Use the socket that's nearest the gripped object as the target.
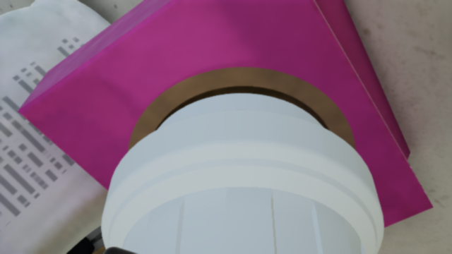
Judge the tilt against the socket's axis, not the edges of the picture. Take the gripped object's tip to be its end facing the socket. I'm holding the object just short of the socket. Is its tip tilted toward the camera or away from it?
Toward the camera.
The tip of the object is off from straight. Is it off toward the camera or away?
toward
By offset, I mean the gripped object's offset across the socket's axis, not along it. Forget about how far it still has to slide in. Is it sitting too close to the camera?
Yes
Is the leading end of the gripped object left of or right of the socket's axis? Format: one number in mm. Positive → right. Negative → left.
-0.3
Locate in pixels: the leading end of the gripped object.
(240, 169)
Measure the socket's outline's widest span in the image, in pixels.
190 px
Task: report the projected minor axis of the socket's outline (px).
147 px
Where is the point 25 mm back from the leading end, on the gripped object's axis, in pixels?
(241, 236)
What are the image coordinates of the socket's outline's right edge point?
(336, 165)
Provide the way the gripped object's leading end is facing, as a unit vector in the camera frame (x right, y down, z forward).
[0.02, -0.64, 0.77]
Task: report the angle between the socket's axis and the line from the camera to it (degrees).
40°
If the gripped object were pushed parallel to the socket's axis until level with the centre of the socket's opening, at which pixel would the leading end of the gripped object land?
(240, 161)
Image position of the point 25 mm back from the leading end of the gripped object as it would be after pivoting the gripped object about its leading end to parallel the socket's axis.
(242, 230)
